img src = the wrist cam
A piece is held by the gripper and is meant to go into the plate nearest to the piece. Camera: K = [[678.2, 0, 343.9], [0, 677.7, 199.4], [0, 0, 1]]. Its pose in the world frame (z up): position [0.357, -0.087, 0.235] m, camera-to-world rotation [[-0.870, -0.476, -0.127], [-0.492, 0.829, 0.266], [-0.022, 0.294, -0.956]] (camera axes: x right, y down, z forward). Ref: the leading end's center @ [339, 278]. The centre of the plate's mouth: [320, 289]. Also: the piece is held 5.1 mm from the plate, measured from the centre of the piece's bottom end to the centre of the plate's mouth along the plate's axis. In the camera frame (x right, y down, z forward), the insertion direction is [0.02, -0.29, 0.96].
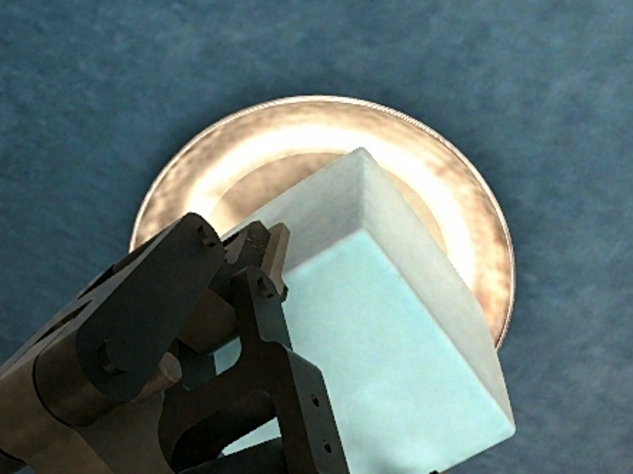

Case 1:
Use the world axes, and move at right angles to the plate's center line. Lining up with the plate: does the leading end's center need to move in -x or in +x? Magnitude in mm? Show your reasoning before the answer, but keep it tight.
Move right ≈ -6.1 mm, along [-0.92, -0.40, 0.00]
Move away from the camera ≈ 7.4 mm, along [-0.40, 0.92, 0.00]
x: -6.1 × -0.92 + 7.4 × -0.4 = 2.7 mm
Answer: 2.7 mm +x

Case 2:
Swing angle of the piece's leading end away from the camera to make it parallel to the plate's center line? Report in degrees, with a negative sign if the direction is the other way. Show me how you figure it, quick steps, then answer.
Leading end at [339, 278]
50 mm back along its center line: [330, 361]
If it were straight, that would be at [333, 352]
The difference has a component of 9.8 px away from the camera
At about 3.23 px/mm, that's 9.8 / 3.23 = 3.0 mm
Its rear end leans asin(3.0 / 50) = 3° that way, so its leading end points towards the camera
Answer: 3

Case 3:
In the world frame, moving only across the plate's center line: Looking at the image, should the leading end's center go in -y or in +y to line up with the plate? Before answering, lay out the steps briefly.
Move right ≈ -6.1 mm, along [-0.92, -0.40, 0.00]
Move away from the camera ≈ 7.4 mm, along [-0.40, 0.92, 0.00]
y: -6.1 × -0.4 + 7.4 × 0.92 = 9.2 mm
Answer: +y

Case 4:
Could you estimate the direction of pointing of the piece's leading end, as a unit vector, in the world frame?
[0.01, -0.06, -1.00]

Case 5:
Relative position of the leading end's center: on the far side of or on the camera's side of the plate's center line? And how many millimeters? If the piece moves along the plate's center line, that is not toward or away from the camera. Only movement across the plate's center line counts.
7.4 mm to the camera's side

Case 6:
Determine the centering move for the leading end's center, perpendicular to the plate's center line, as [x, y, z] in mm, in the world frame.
[2.7, 9.2, 0.0]
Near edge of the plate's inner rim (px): [338, 102]
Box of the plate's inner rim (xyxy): [133, 101, 509, 448]
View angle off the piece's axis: 27 degrees
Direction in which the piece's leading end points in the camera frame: [0.04, -0.35, 0.94]
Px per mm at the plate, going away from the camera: 2.6
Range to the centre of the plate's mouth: 24.3 cm
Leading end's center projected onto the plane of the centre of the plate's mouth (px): [339, 272]
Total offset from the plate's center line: 9.6 mm
